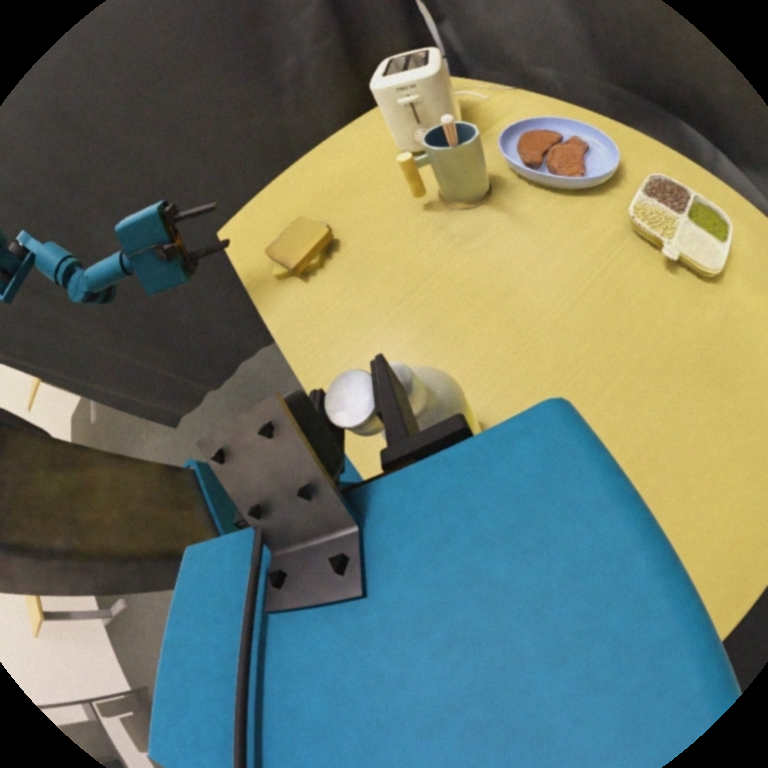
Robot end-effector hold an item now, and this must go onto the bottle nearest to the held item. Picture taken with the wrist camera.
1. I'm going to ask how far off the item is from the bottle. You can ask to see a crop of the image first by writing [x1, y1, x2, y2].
[300, 350, 460, 510]
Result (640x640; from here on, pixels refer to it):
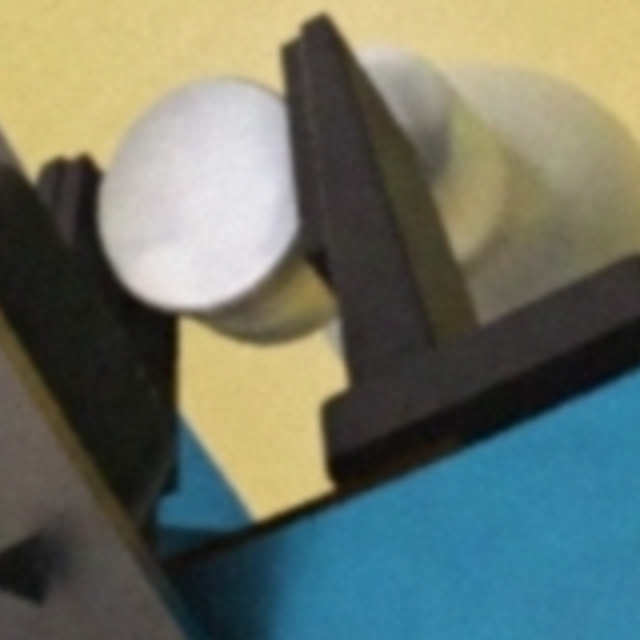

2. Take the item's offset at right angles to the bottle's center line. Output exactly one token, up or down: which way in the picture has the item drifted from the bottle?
down

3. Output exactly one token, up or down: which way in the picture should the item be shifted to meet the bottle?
up

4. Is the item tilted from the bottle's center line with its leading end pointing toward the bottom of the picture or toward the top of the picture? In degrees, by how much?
Down, 1.5°

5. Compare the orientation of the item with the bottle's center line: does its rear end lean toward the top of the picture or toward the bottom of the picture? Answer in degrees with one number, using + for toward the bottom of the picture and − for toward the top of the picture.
-1.5

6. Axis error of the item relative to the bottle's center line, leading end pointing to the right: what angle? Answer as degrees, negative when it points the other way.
+0.6

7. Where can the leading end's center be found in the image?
[278, 239]

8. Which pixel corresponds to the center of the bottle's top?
[365, 139]

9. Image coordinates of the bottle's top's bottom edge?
[366, 239]

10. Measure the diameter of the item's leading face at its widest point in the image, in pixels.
221 px

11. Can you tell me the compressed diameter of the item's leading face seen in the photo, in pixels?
192 px

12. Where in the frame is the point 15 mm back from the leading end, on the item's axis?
[227, 206]

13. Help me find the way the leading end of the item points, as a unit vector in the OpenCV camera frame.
[0.37, 0.33, 0.87]

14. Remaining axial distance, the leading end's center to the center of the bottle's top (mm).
3.6 mm

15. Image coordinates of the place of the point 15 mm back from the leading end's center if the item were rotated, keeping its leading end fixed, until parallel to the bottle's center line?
[228, 209]

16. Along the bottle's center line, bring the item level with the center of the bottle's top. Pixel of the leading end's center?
[289, 246]
